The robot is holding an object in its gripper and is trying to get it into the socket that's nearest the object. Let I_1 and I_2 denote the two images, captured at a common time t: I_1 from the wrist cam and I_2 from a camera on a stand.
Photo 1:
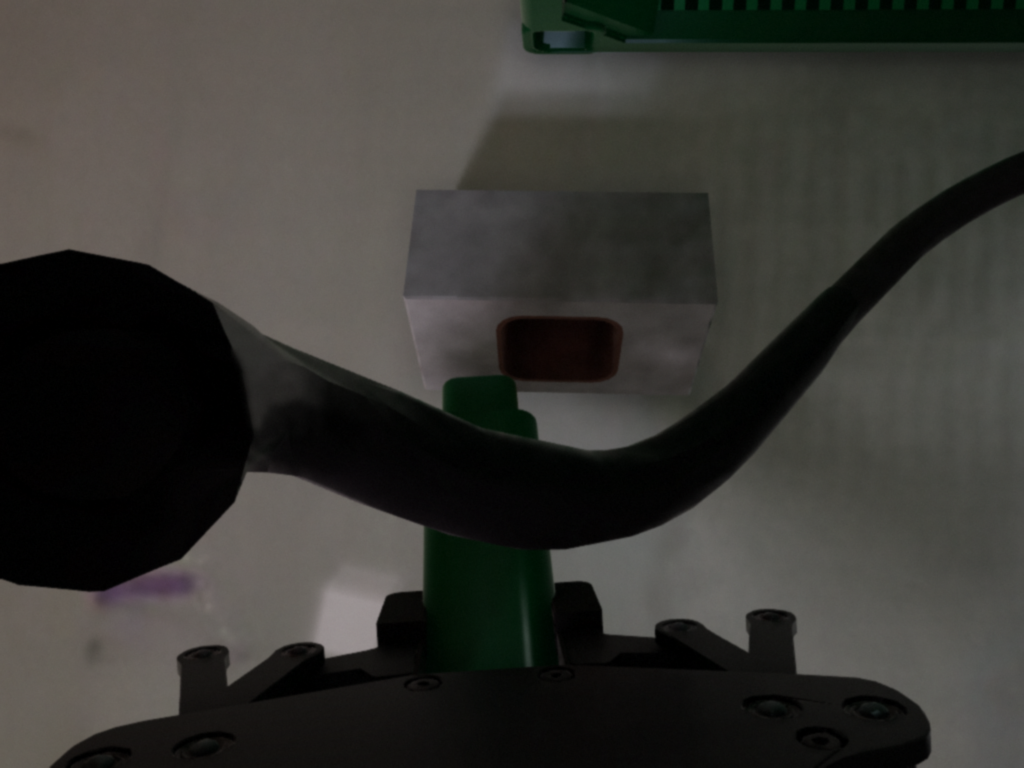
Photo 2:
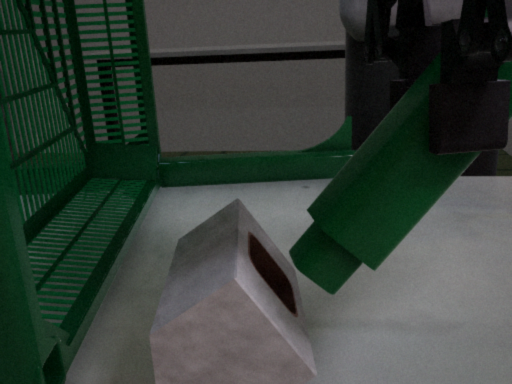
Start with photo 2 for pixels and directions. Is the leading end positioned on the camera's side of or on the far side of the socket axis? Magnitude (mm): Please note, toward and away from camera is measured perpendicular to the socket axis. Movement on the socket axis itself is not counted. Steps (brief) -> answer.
Photo 2: leading end at (310, 273), socket at (272, 272)
Photo 1: leading end at (480, 399), socket at (558, 351)
Let g be the gap along the axis, d the offset away from photo 2's camera, and s the offset downward in photo 2
s ≈ 6.9 mm
In photo 2 it looks 9.6 mm out along the axis: 0.97 g + 0.23 d = 9.6
In photo 1 it looks -17.3 mm across the axis (right is positive): 0.9 d - 0.44 s = -17.3
Solving: g = 13.7 mm, d = -15.8 mm
So: 15.8 mm to the camera's side
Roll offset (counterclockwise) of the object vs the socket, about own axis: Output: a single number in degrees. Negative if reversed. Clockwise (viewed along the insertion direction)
-1
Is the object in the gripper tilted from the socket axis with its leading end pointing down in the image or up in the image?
Down
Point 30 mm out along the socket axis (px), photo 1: (556, 470)
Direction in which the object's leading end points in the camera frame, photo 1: [-0.06, -0.71, 0.70]
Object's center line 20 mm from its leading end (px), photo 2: (352, 224)
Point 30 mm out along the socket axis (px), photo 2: (345, 224)
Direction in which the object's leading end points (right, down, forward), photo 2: [-0.63, 0.77, 0.13]
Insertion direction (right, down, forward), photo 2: [-0.81, 0.56, 0.17]
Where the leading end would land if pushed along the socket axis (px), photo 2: (273, 297)
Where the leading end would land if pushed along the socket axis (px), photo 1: (483, 347)
